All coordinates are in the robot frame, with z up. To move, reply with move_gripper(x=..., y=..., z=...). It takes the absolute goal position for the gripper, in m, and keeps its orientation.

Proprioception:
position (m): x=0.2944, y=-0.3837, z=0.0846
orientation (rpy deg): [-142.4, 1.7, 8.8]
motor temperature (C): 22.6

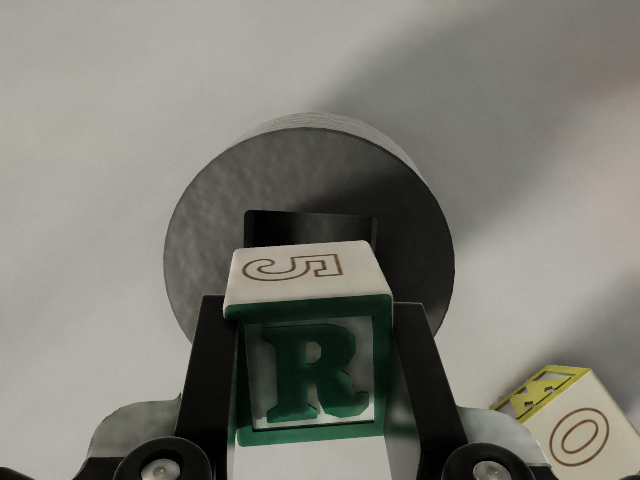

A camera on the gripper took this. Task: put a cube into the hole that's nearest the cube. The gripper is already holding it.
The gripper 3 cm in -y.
move_gripper(x=0.2944, y=-0.4137, z=0.0846)
